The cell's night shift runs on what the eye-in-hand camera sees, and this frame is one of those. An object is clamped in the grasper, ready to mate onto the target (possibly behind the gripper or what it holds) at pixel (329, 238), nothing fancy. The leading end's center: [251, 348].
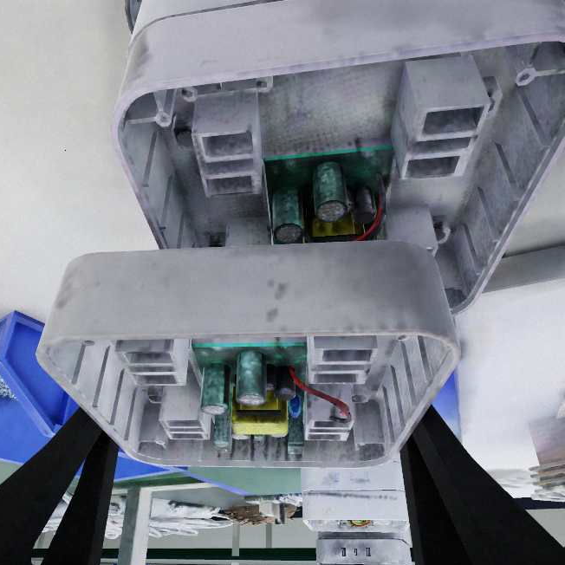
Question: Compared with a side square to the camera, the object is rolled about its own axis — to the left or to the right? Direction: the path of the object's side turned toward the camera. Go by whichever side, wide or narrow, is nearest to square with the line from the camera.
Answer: Left
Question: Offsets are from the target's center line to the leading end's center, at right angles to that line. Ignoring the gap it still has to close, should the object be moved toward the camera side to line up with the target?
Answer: Yes
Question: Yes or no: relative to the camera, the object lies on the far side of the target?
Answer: Yes
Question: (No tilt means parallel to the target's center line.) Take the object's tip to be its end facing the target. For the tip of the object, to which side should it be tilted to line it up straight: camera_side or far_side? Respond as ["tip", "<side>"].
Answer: ["tip", "camera_side"]
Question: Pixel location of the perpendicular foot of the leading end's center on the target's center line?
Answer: [334, 287]
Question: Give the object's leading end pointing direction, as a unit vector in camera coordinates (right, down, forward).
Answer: [0.04, -0.85, 0.53]
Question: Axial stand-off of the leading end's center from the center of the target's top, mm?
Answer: 16 mm
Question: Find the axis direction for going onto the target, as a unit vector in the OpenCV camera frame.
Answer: [0.04, -0.87, 0.49]
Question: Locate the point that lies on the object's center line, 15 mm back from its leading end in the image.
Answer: [250, 391]
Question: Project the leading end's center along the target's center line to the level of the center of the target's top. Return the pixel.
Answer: [252, 306]
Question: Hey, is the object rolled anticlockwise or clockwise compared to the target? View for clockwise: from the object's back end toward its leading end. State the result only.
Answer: Clockwise
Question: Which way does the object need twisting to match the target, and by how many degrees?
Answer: Counterclockwise, 3°
